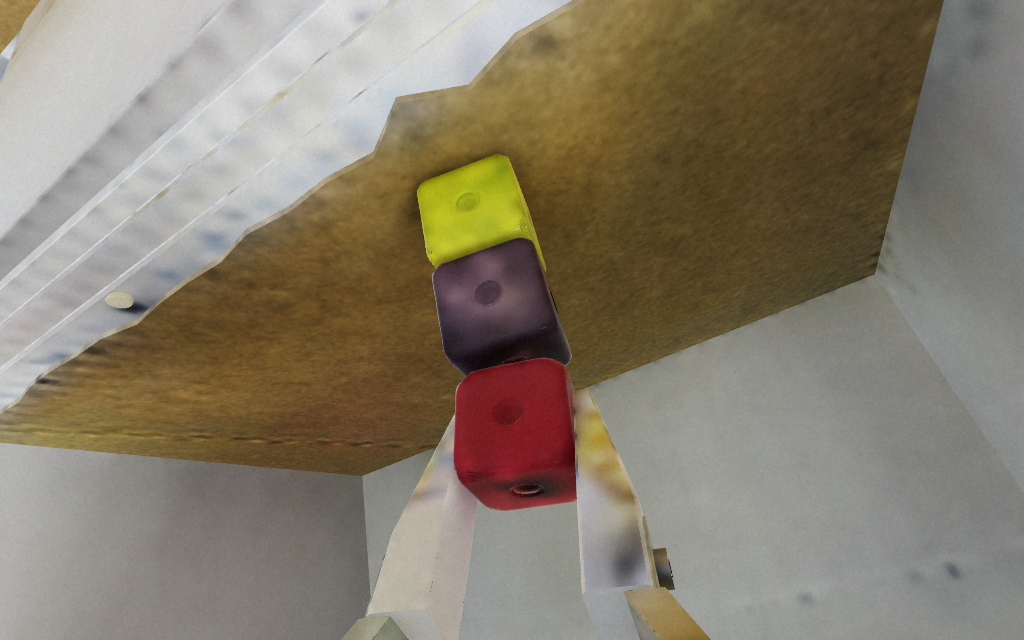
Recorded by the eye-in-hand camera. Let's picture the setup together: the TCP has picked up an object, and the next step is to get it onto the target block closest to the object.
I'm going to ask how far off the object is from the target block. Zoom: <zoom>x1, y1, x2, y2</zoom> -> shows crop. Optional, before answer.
<zoom>420, 300, 660, 540</zoom>
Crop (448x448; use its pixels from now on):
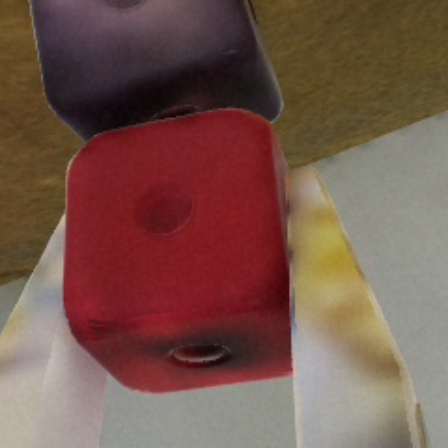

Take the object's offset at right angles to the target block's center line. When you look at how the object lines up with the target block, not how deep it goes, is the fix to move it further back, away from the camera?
No

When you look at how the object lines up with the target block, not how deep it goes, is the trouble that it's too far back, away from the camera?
Yes

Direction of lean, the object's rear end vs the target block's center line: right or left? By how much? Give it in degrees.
Left, 10°

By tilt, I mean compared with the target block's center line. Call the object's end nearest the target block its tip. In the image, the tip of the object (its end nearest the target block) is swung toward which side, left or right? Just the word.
right

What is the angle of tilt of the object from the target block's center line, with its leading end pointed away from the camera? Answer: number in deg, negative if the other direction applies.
11

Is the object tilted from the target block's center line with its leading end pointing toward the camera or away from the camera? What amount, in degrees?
Away, 11°

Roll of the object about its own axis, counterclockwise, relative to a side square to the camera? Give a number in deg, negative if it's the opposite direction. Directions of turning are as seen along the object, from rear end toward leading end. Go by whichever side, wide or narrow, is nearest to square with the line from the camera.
14
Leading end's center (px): [188, 164]
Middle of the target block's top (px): [178, 120]
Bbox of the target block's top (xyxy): [52, 49, 286, 176]
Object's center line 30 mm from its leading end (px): [198, 336]
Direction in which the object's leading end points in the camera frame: [-0.04, -0.78, 0.63]
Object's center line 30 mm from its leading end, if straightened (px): [233, 340]
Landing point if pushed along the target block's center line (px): [178, 124]
